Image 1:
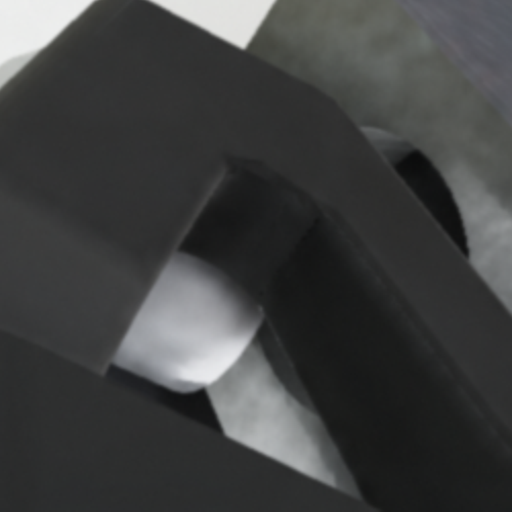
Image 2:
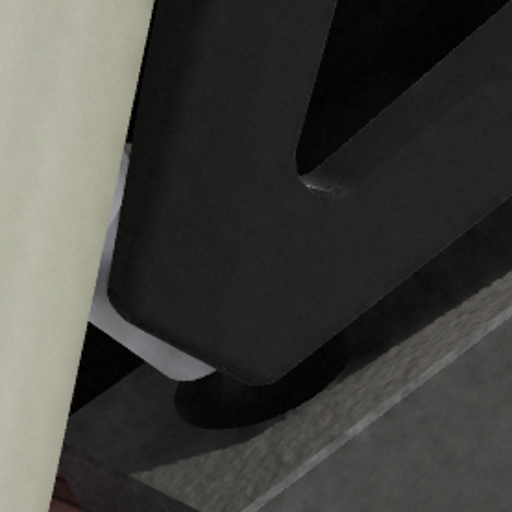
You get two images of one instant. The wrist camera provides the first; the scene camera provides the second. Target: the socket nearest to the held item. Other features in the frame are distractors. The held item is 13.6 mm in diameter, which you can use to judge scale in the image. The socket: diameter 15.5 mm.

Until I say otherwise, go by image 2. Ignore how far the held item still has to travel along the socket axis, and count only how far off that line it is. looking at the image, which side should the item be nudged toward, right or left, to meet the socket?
right
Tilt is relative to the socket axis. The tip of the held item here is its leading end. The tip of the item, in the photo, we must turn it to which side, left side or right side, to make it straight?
left
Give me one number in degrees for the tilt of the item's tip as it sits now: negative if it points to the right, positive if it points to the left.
-25°
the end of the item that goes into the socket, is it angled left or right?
right
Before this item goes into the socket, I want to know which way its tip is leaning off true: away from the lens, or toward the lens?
Away from the lens
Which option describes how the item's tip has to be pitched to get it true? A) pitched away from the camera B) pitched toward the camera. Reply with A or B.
B
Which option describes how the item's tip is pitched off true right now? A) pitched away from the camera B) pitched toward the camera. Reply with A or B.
A
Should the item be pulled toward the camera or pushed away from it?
pushed
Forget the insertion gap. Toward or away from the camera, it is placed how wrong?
Too much toward the camera
